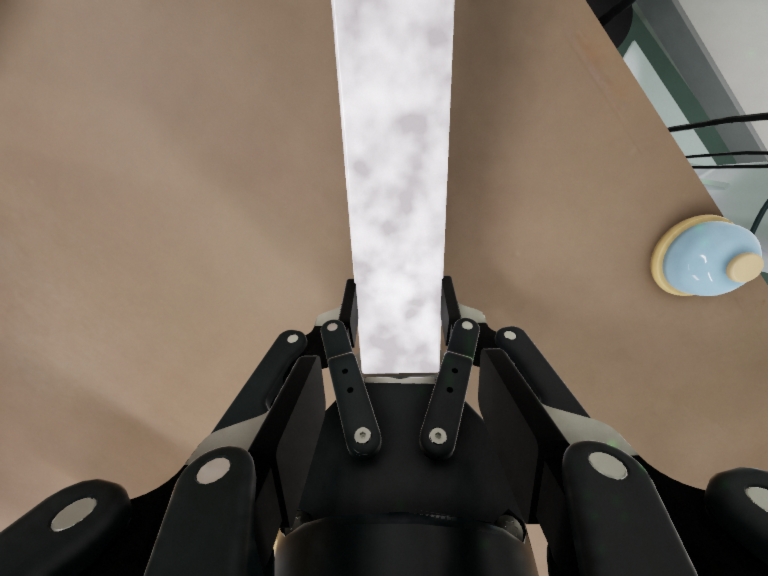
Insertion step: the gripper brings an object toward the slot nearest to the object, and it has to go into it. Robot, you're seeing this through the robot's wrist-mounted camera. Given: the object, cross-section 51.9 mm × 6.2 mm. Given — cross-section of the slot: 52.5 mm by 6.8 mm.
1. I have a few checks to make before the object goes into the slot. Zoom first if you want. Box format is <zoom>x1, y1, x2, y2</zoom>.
<zoom>150, 0, 590, 440</zoom>
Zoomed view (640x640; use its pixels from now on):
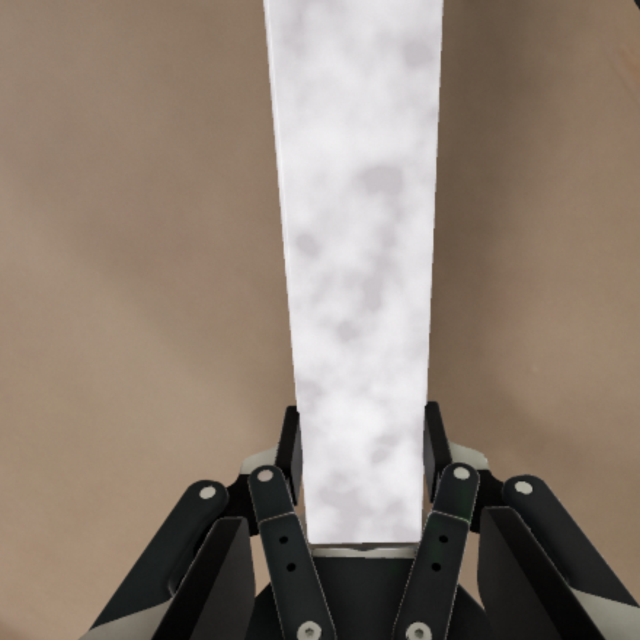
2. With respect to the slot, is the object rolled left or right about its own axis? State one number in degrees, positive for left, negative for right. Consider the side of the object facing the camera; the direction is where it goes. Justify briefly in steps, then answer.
Across its leading end, its midline runs from (308, 541) to (420, 539)
Matched to the slot, that would run from (308, 541) to (420, 539)
So it's rolled about 0°
Answer: 0
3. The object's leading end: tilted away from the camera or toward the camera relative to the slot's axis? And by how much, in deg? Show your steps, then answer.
If it were straight, the object would be seen about 42° from end-on
It's seen about 51° from end-on
Its rear end leans 51 - 42 = 9° away from the camera, so its leading end points toward the camera
Answer: Toward, 9 degrees
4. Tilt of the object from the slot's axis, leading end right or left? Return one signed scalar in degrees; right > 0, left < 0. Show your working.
Leading end at (364, 540)
50 mm back along its center line: (362, 443)
If it were straight, that would be at (361, 454)
The difference has a component of 1.4 px right
At about 2.43 px/mm, that's 1.4 / 2.43 = 0.6 mm
Its rear end leans asin(0.6 / 50) = 1° that way, so its leading end points left
Answer: -1
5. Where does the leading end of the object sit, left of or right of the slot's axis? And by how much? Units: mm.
Left, 0.1 mm
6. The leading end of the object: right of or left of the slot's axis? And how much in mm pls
Left, 0.1 mm
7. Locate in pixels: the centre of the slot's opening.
(364, 552)
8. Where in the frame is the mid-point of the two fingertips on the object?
(361, 414)
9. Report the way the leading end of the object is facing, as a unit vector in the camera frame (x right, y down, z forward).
[0.04, 0.92, 0.39]
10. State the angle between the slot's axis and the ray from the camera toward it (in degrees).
40 degrees
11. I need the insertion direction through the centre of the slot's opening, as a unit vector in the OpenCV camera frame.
[0.05, 0.84, 0.54]
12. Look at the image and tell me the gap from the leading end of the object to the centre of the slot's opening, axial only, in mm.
8.5 mm
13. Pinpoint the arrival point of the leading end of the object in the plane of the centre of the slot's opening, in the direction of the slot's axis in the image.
(364, 552)
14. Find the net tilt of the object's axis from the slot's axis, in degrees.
9 degrees
